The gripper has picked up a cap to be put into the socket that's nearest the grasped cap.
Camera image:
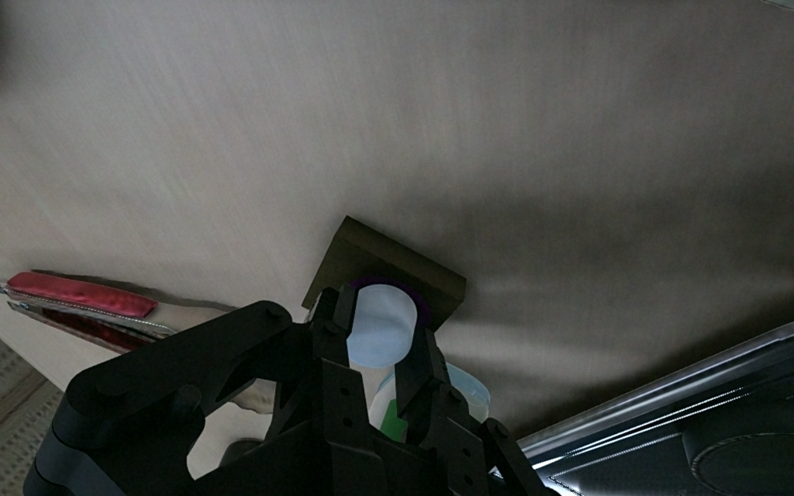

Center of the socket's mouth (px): (384, 311)
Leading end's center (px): (381, 313)
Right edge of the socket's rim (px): (420, 323)
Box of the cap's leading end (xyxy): [347, 283, 416, 340]
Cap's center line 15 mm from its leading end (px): (378, 334)
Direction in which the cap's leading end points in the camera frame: [0.06, -0.46, 0.89]
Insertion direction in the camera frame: [0.22, -0.59, 0.78]
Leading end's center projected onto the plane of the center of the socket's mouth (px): (384, 305)

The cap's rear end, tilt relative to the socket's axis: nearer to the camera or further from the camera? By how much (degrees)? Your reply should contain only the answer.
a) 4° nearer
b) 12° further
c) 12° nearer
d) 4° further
c

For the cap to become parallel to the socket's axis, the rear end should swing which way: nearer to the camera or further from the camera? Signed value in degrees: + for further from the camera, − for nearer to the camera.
12

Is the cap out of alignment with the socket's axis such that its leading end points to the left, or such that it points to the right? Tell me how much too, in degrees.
6° left

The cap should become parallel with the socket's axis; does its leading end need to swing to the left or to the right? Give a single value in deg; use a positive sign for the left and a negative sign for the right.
-6

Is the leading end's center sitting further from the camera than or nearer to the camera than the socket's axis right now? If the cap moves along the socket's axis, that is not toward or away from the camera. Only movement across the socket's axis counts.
Nearer

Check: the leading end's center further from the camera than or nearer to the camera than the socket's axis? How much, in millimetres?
4.1 mm nearer
